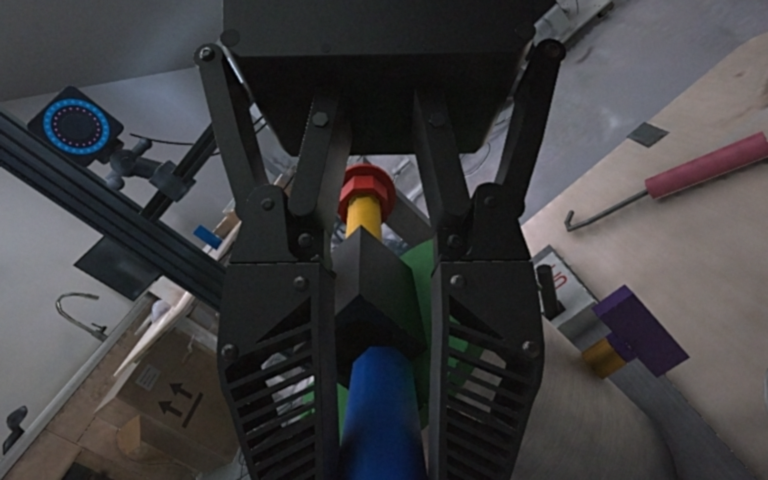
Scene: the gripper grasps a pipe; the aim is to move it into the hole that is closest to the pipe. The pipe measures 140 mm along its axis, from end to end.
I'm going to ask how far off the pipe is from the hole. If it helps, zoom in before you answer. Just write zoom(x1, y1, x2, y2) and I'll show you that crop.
zoom(270, 200, 550, 480)
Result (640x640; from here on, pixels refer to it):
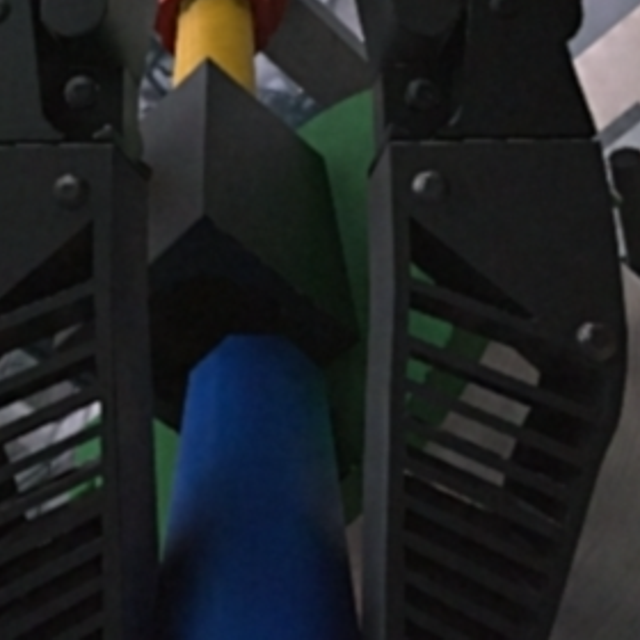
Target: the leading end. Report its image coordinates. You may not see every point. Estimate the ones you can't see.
(256, 393)
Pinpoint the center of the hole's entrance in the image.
(208, 345)
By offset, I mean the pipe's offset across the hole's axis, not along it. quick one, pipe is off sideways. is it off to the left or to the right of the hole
to the right
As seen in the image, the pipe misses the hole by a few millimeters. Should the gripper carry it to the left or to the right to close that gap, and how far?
To the left, 8.2 mm
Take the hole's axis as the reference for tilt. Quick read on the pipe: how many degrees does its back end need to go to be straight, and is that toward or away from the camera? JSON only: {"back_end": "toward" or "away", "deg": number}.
{"back_end": "away", "deg": 16}
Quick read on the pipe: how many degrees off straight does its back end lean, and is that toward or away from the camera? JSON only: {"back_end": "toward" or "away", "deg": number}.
{"back_end": "toward", "deg": 16}
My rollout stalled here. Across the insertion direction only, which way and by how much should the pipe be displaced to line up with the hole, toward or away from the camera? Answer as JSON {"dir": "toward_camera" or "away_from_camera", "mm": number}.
{"dir": "toward_camera", "mm": 4.5}
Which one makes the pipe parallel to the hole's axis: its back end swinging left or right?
right
